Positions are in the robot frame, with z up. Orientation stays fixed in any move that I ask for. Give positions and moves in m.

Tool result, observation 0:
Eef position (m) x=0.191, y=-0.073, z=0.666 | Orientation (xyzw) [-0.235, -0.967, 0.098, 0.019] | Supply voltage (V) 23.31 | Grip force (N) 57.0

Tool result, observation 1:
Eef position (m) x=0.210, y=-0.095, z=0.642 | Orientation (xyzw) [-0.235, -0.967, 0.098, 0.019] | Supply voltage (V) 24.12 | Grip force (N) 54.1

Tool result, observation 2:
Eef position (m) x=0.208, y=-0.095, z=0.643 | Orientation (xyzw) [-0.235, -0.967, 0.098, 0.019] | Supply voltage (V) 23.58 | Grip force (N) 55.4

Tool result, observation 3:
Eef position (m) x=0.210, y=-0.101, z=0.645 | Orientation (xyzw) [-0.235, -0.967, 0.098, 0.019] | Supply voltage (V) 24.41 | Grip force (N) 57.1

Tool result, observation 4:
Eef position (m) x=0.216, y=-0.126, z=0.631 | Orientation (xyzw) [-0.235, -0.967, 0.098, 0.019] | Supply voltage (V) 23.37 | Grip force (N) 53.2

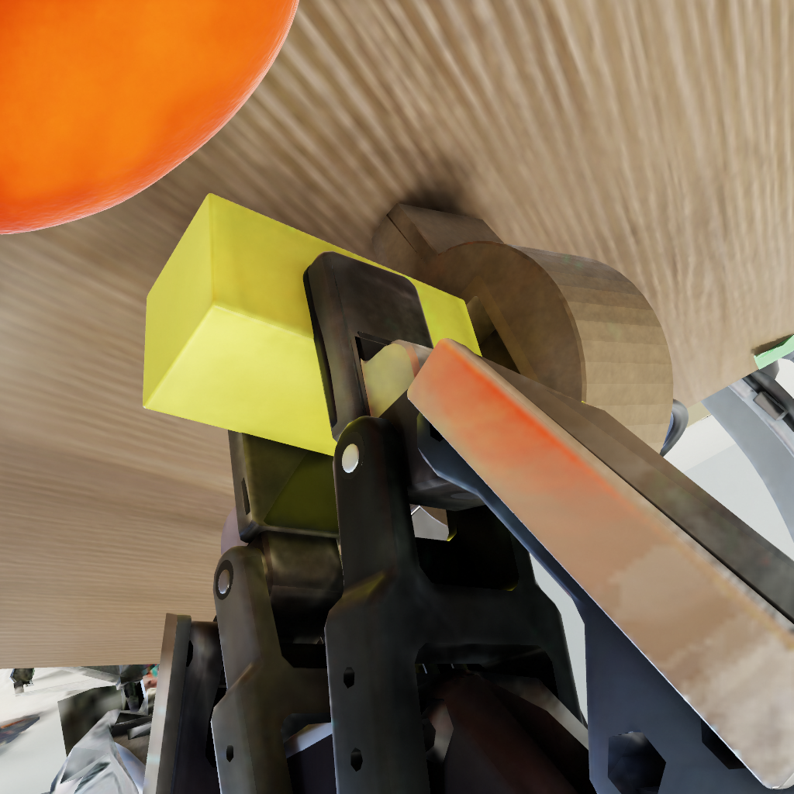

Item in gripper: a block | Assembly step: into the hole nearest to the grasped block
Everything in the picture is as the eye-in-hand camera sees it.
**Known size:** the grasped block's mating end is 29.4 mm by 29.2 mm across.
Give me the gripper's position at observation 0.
x=0.191, y=-0.073, z=0.666
